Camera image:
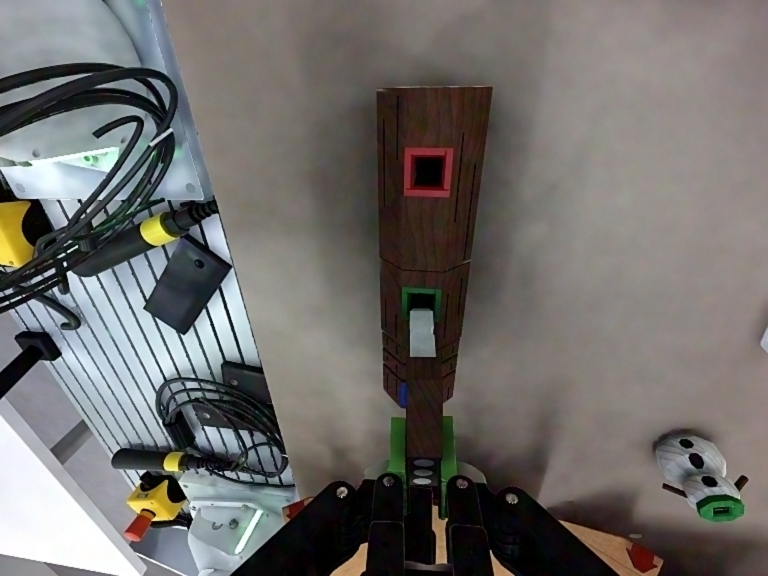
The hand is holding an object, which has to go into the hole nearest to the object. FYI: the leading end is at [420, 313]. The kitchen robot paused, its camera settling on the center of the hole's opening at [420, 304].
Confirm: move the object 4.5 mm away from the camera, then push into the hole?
No. That move goes the wrong way. Swing the object's rear end 6 degrees left and 14 degrees toward the camera, pivoting on its leading end. Shift the object 4.5 mm toward the camera. Then push it straight in.
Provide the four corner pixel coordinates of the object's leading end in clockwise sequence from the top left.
[411, 307], [430, 307], [429, 319], [411, 319]
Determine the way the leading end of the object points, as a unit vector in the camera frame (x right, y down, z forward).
[0.05, -0.71, 0.71]
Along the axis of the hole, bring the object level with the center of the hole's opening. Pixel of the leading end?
[420, 311]
